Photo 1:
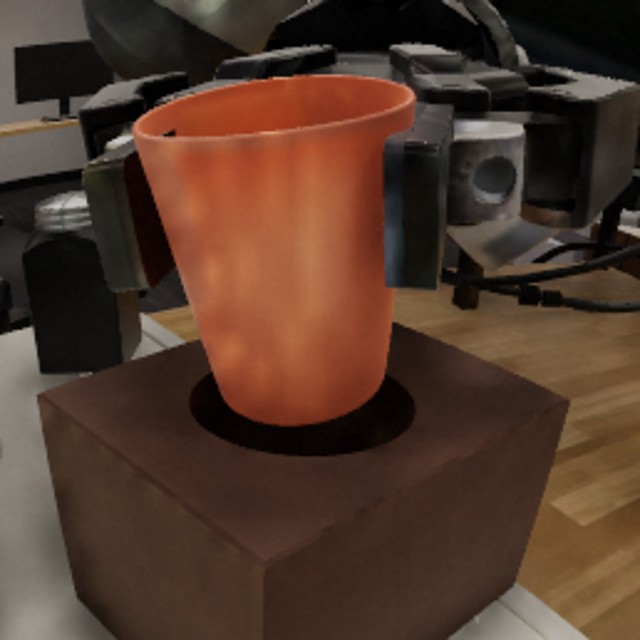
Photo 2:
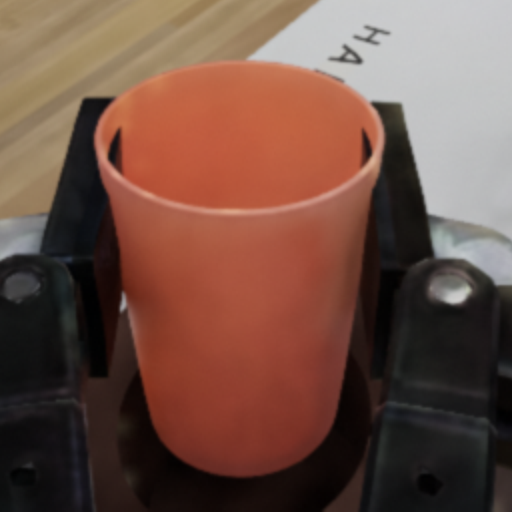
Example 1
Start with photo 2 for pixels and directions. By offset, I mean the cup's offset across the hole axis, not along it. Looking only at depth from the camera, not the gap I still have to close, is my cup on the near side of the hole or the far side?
It's on the near side.

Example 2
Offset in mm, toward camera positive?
0.8 mm

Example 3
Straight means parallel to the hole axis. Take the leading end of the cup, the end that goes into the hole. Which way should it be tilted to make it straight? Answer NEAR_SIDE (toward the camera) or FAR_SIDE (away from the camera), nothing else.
FAR_SIDE

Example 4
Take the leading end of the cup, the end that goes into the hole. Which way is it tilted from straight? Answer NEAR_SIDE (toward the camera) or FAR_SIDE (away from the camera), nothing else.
NEAR_SIDE

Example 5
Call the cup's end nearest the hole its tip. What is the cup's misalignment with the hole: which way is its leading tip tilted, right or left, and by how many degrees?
Left, 7.0 degrees

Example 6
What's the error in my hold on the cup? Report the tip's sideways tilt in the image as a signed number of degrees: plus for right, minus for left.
-7.0°

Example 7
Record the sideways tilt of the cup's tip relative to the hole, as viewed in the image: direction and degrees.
Left, 7.0°
